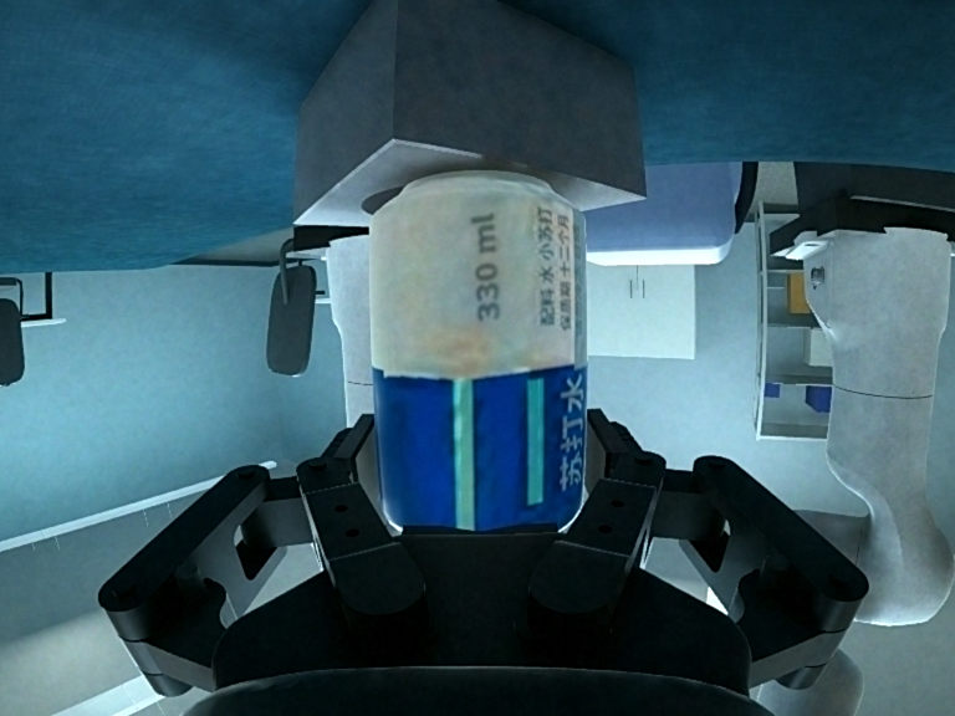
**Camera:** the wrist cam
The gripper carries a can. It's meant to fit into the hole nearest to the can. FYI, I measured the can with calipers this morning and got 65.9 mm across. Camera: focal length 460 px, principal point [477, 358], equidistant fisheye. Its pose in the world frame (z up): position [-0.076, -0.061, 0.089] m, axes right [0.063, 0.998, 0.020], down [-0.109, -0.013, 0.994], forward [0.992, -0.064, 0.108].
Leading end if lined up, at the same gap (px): [454, 208]
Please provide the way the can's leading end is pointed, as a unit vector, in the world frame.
[0.01, 0.00, -1.00]
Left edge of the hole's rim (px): [363, 210]
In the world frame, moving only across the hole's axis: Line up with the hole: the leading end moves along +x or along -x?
+x
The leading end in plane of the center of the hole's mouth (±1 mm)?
Yes
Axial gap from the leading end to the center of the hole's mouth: 0.8 mm
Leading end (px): [476, 192]
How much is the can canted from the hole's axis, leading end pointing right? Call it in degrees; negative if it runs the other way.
0
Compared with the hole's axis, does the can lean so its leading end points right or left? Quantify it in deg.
0 degrees
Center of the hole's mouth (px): [454, 206]
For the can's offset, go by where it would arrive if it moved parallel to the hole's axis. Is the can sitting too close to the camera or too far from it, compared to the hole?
Too close
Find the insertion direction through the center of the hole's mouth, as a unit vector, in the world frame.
[0.00, 0.00, -1.00]
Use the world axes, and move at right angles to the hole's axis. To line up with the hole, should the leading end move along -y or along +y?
-y
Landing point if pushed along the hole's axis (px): [476, 189]
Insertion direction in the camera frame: [-0.02, -0.99, -0.11]
